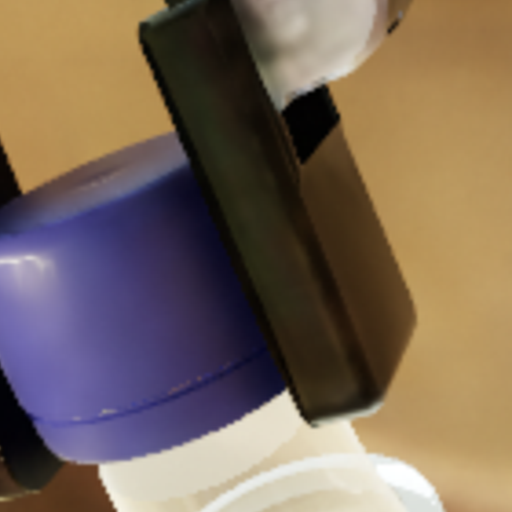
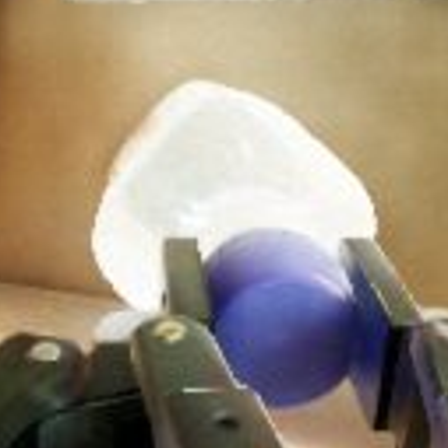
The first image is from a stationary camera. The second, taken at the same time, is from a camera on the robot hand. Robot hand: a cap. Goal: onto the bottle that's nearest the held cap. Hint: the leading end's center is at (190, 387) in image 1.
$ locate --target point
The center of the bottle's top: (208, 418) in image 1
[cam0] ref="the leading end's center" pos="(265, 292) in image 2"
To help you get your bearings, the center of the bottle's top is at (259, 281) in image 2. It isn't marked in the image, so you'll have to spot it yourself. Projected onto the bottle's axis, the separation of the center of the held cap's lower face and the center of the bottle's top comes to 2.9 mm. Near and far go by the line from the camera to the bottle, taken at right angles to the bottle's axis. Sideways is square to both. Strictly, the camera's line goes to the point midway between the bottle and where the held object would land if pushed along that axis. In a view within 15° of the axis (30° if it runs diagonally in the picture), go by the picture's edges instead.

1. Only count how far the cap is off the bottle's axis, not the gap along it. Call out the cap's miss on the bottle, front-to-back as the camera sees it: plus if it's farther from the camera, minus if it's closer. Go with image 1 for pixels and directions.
+1.7 mm
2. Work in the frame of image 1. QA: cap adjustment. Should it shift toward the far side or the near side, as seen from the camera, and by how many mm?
Near side, 1.7 mm
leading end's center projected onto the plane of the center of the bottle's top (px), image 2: (263, 289)
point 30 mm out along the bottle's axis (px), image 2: (282, 327)
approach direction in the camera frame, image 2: [0.00, -0.22, 0.97]
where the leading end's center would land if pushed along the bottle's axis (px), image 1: (203, 411)
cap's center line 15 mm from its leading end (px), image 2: (277, 327)
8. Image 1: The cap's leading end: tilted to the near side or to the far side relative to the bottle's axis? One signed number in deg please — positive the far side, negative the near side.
-9
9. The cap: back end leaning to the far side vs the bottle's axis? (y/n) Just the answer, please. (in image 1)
yes
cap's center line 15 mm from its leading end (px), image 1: (129, 245)
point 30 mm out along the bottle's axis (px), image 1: (67, 148)
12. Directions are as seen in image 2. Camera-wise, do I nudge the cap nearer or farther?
nearer
